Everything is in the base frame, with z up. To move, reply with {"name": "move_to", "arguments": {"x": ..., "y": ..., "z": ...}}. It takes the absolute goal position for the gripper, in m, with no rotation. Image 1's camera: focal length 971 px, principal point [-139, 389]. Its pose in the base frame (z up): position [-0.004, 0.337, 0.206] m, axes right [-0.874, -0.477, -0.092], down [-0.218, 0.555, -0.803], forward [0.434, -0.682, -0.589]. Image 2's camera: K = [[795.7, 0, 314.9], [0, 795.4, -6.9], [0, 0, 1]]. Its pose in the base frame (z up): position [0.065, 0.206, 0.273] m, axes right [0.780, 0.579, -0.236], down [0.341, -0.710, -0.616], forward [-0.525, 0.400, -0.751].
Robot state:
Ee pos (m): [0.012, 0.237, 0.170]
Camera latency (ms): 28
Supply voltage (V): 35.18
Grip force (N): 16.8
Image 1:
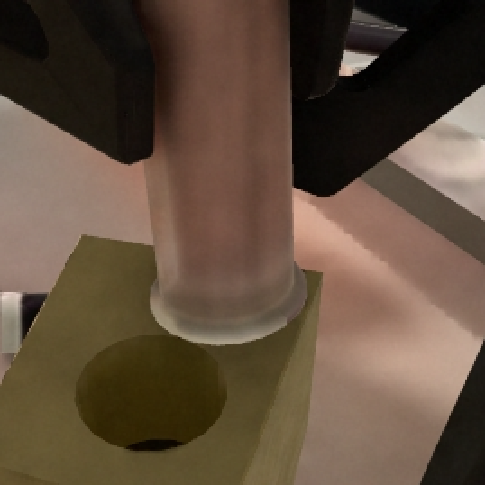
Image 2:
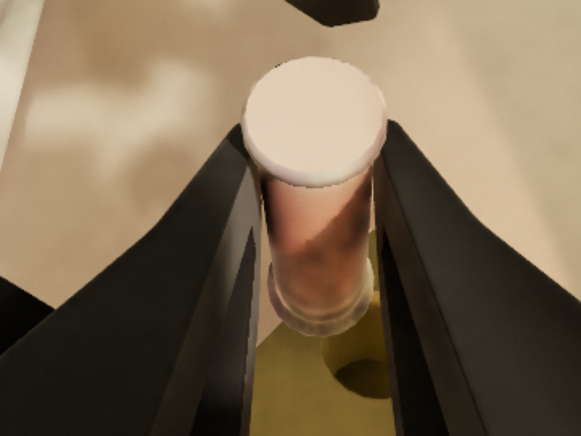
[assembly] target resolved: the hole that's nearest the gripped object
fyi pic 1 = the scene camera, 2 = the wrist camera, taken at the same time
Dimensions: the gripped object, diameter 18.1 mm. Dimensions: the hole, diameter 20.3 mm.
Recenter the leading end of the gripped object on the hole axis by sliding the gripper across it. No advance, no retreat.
{"name": "move_to", "arguments": {"x": 0.021, "y": 0.241, "z": 0.168}}
